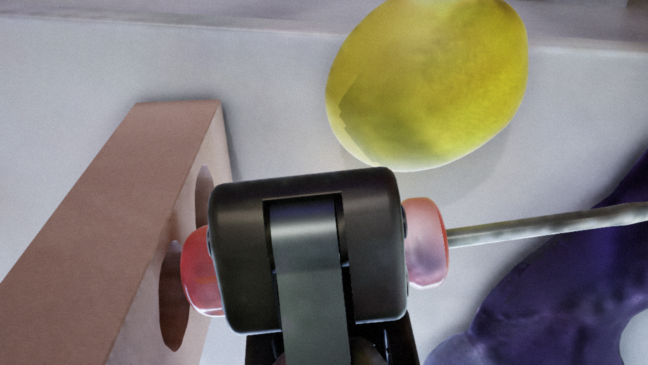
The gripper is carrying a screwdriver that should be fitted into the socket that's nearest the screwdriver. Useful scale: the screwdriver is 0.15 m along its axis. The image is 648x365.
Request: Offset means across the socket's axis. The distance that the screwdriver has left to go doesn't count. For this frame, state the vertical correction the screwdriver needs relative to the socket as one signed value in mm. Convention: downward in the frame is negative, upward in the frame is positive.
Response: -6.5 mm

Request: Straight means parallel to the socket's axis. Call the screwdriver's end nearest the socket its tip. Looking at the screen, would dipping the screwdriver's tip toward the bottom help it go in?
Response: No
